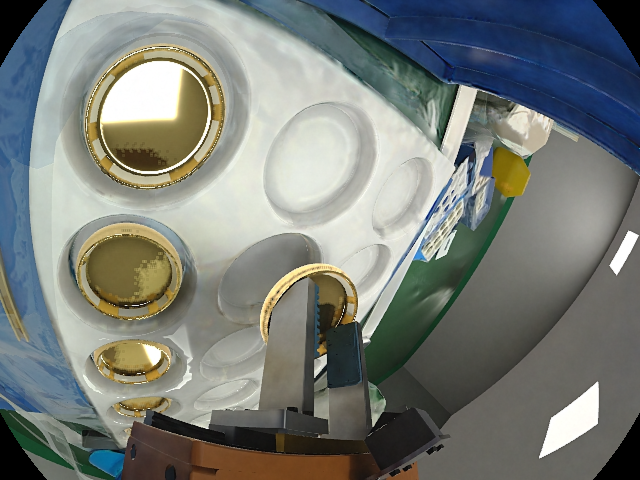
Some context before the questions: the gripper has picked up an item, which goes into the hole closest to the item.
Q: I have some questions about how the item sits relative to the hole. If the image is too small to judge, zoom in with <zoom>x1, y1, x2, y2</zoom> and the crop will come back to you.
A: <zoom>160, 160, 390, 390</zoom>
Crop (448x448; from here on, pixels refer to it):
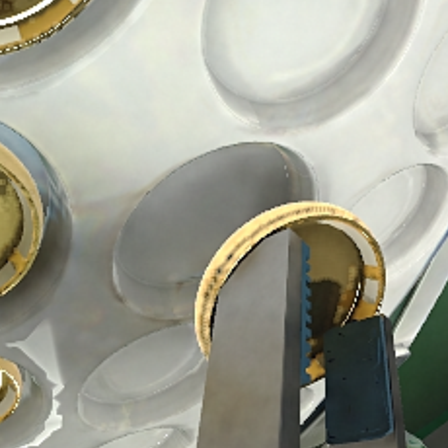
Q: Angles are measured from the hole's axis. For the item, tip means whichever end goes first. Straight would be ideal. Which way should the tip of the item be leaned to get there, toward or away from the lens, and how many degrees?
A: Toward the lens, 21°
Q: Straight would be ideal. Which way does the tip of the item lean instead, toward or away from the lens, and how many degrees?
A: Away from the lens, 21°
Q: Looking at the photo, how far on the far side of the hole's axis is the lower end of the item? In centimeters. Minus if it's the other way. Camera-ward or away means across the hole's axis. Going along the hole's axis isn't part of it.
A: -0.03
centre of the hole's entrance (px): [223, 241]
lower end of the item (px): [288, 295]
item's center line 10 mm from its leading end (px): [304, 310]
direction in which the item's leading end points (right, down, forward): [-0.52, -0.22, 0.82]
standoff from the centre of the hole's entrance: 3.43 cm
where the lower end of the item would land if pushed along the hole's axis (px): [238, 229]
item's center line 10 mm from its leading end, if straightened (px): [305, 317]
